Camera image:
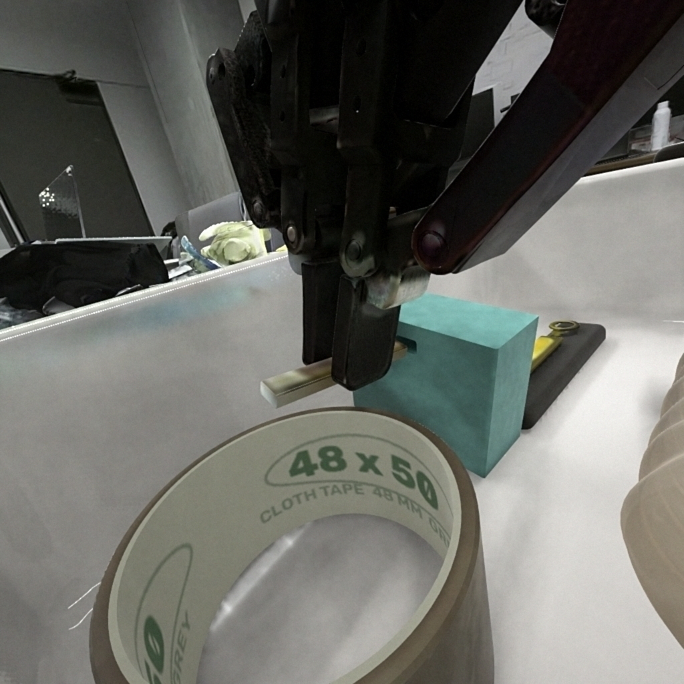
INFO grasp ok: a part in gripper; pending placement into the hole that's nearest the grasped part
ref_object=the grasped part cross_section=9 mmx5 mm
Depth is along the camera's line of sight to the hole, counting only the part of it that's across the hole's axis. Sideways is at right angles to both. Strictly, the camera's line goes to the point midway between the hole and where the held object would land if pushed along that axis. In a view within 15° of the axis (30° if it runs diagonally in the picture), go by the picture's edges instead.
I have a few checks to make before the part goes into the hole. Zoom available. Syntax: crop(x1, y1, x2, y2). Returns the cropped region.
crop(350, 300, 450, 400)
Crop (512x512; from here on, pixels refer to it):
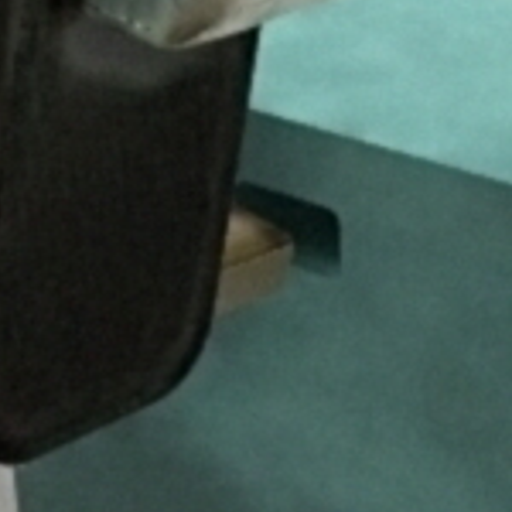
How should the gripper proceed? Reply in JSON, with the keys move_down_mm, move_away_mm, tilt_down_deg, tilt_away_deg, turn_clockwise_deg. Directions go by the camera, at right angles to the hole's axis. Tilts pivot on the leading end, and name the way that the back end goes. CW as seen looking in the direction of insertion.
{"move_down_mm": 1.0, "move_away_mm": 1.3, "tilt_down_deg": 7, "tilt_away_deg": 7, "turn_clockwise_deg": -11}
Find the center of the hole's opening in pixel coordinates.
(287, 229)
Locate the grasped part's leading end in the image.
(246, 239)
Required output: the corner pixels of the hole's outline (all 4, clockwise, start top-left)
(235, 177), (340, 211), (341, 283), (237, 246)
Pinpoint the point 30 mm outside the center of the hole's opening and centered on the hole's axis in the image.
(18, 393)
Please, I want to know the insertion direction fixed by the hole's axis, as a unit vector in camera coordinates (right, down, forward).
[0.73, -0.38, 0.57]
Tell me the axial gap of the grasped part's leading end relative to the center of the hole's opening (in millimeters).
5.5
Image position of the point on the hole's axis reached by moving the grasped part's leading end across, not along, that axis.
(243, 256)
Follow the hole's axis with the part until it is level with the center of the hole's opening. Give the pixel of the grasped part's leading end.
(290, 212)
